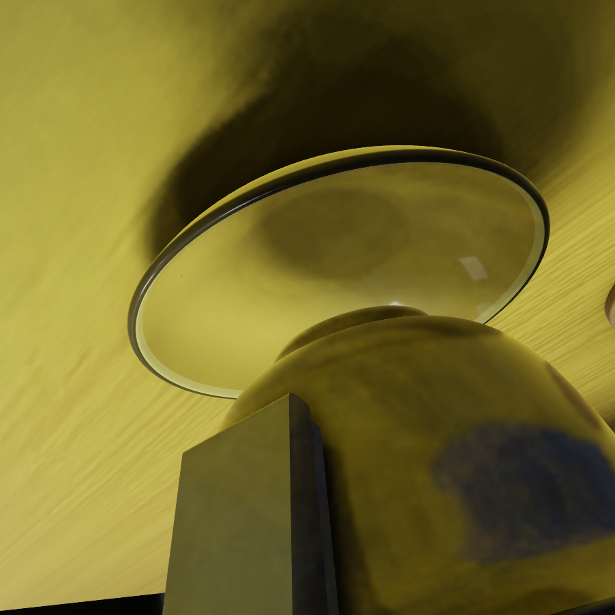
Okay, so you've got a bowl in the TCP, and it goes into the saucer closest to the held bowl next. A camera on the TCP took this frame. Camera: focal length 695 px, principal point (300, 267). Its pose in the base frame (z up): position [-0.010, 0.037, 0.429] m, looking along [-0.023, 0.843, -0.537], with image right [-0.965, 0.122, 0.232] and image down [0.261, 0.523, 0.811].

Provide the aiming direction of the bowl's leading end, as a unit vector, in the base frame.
[0.01, -0.01, -1.00]
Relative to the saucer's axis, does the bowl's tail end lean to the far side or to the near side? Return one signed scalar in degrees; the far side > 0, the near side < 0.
0
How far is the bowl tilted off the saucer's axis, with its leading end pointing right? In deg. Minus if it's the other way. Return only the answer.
0
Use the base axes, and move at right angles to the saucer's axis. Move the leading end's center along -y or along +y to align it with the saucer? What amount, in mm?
+y, 12 mm
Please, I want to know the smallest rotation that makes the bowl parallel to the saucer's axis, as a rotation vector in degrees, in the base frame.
[0, 0, 0]
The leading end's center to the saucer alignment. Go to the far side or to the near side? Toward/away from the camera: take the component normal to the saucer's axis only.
far side
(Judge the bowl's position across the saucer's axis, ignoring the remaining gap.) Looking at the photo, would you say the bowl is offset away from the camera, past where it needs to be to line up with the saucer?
No
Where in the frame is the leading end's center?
(353, 351)
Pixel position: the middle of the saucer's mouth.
(345, 305)
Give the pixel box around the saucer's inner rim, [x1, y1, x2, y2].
[140, 165, 542, 396]
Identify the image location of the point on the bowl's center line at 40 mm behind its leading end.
(421, 563)
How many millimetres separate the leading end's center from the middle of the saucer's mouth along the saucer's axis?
17 mm
